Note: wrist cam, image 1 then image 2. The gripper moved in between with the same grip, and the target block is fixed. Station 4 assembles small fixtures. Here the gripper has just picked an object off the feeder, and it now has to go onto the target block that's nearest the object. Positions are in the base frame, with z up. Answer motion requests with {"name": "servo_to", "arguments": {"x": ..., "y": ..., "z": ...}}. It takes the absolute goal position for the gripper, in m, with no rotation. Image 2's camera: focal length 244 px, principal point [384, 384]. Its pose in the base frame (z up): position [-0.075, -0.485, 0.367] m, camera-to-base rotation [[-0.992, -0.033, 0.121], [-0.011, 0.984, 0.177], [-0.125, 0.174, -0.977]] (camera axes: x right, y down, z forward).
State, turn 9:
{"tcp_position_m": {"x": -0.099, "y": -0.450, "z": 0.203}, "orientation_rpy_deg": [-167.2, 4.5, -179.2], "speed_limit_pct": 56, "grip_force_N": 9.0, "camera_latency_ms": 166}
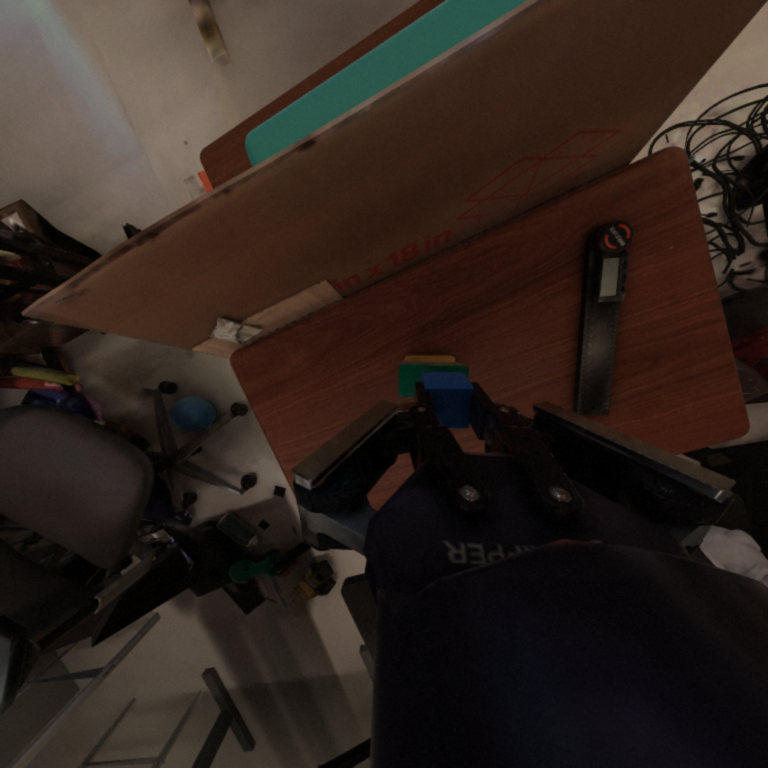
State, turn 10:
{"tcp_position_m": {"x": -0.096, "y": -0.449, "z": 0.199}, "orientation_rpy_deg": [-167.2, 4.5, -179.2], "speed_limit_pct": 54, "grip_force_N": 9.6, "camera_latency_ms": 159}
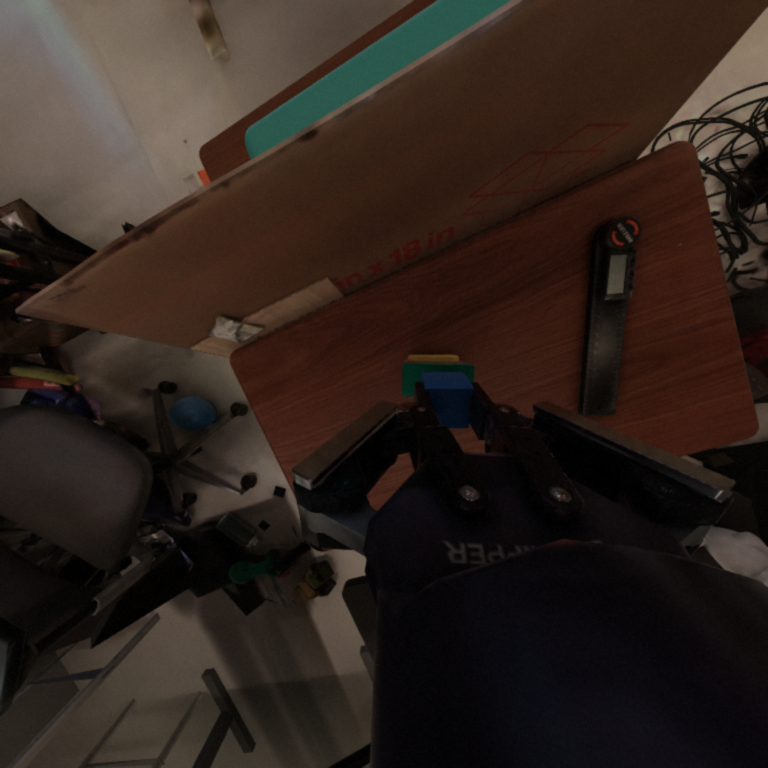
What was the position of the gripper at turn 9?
{"x": -0.099, "y": -0.450, "z": 0.203}
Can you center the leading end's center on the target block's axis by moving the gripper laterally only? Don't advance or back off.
{"name": "servo_to", "arguments": {"x": -0.096, "y": -0.451, "z": 0.199}}
